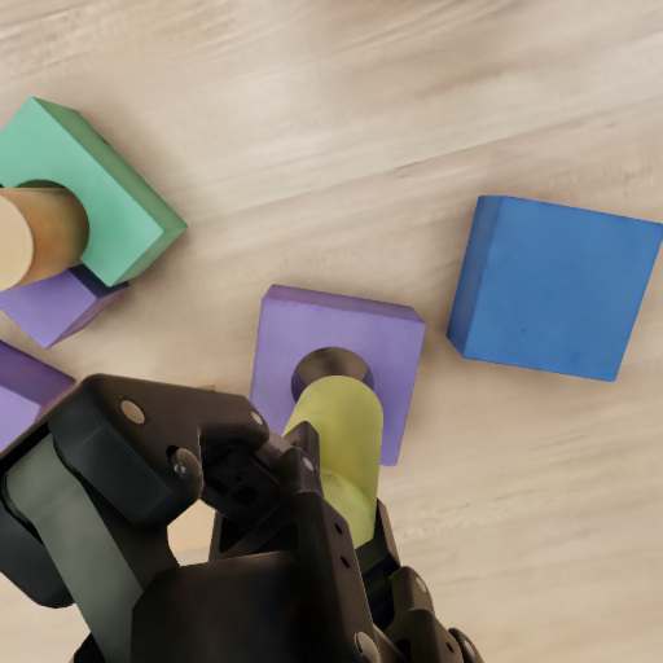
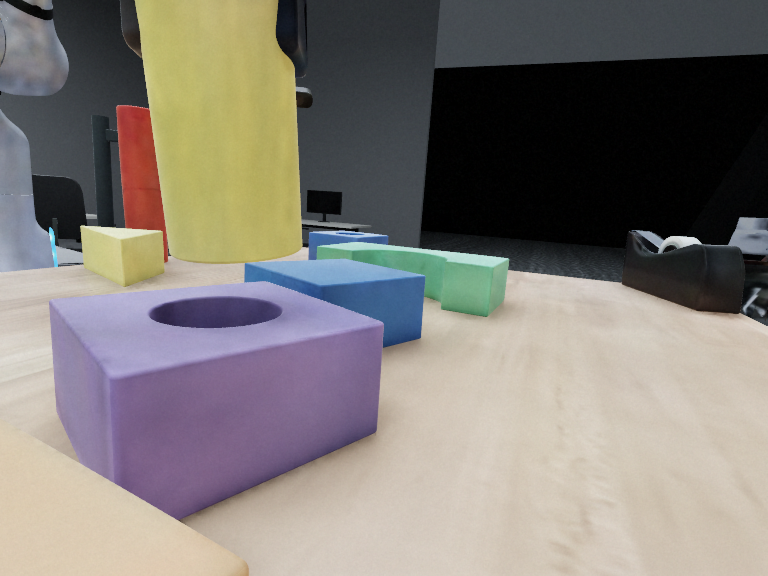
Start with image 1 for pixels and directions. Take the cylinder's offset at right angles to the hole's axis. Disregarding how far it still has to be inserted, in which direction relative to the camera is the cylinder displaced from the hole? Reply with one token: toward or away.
away
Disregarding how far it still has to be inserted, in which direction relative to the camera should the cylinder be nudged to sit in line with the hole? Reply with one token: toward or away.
toward
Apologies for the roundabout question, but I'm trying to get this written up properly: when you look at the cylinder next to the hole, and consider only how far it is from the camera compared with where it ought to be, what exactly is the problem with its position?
It's too far from the camera
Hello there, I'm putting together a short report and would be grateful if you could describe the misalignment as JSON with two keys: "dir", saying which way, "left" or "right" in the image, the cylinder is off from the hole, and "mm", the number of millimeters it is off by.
{"dir": "right", "mm": 3}
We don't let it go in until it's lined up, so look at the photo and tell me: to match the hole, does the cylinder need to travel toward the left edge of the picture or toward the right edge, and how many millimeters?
Toward the left edge, 3 mm
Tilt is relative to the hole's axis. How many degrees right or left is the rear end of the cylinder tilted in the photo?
7° left.
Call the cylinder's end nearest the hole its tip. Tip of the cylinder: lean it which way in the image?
Left
